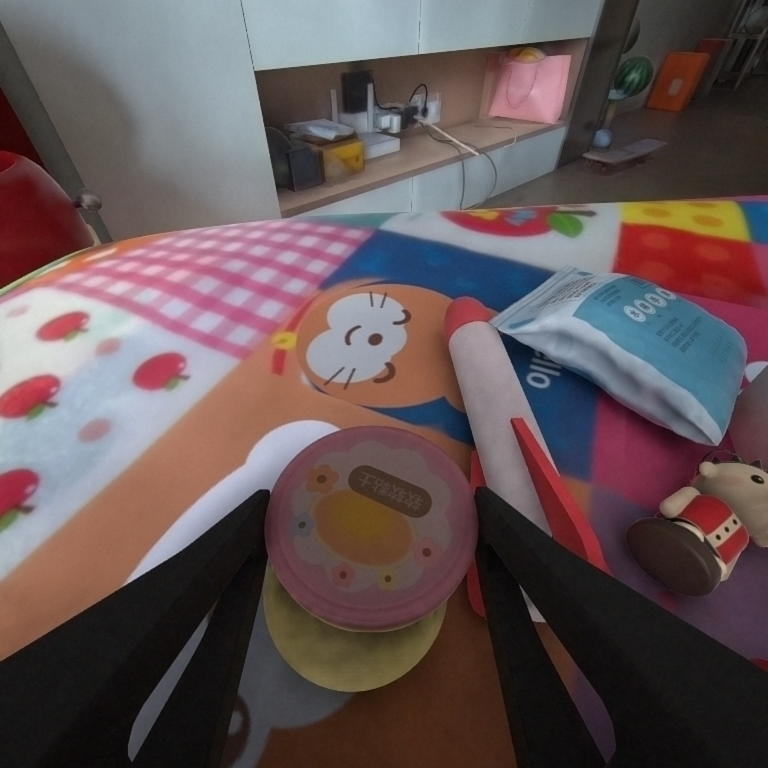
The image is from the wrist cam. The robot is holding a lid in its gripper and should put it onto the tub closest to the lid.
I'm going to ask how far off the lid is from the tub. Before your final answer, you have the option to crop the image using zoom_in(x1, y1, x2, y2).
zoom_in(200, 358, 610, 768)
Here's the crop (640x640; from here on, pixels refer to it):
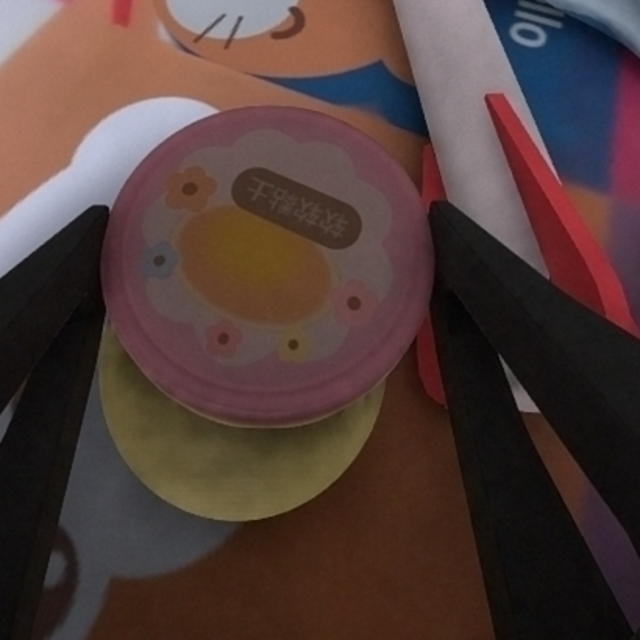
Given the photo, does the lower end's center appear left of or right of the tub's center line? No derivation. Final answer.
right
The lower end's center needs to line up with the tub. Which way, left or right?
left
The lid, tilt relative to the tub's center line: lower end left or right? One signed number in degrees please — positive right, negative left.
-1
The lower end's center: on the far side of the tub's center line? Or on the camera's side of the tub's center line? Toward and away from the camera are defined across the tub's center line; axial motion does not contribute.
far side
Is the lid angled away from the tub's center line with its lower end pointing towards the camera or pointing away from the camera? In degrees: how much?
towards, 1°
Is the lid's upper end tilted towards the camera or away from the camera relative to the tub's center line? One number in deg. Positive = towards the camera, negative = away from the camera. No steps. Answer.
-1
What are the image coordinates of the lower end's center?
[269, 252]
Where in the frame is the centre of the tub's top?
[244, 340]
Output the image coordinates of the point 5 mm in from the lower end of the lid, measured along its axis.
[268, 238]
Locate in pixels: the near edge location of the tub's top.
[254, 521]
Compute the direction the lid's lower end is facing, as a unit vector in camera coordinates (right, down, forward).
[-0.01, 0.72, 0.69]
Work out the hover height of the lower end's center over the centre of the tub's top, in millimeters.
9.8 mm
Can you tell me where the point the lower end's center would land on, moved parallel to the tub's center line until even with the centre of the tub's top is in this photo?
[270, 275]
